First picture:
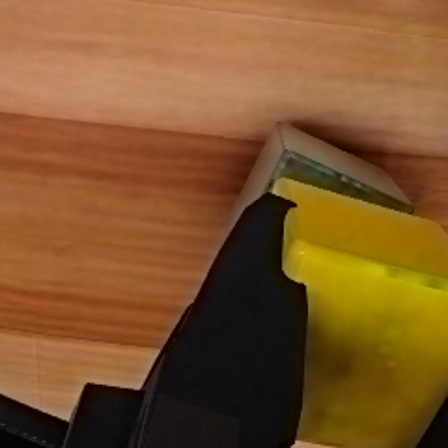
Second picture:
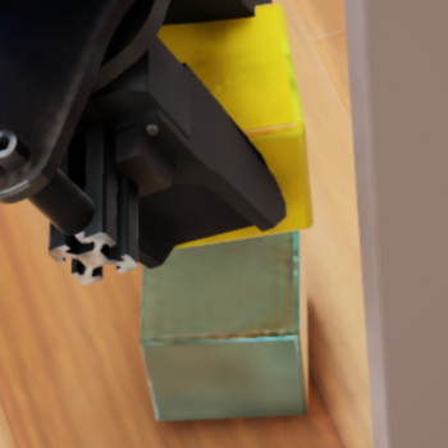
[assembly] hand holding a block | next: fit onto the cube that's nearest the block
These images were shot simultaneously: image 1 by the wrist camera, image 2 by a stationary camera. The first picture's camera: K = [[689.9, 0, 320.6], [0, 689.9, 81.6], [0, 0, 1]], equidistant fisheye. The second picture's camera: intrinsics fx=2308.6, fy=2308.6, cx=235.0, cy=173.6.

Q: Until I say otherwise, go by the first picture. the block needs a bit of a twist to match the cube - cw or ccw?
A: cw

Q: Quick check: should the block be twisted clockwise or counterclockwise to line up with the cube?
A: clockwise

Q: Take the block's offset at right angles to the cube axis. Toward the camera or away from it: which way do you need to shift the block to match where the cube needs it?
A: Away
